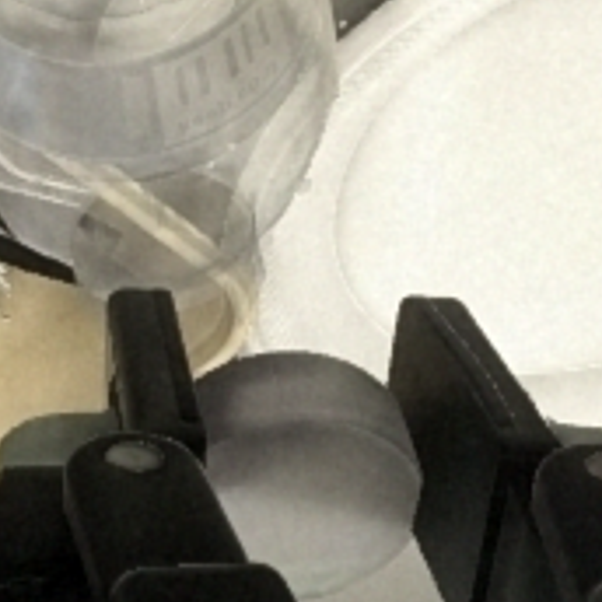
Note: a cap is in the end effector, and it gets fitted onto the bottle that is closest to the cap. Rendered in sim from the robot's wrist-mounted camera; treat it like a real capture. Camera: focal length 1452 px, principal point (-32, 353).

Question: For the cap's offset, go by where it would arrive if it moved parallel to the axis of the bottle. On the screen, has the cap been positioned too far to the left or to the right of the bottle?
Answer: It has been positioned too far to the right.
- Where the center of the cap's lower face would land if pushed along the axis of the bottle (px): (240, 286)
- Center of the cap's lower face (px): (273, 444)
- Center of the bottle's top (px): (169, 290)
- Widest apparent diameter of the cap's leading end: 259 px
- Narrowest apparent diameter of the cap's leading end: 182 px
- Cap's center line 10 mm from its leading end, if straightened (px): (288, 512)
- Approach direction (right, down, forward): [-0.01, -0.71, 0.70]

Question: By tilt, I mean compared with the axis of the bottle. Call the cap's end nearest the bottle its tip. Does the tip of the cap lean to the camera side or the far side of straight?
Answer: It leans to the far side, by 6°.

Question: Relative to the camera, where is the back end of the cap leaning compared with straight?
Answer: Toward the camera
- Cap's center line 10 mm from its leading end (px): (287, 506)
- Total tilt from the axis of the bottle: 6°
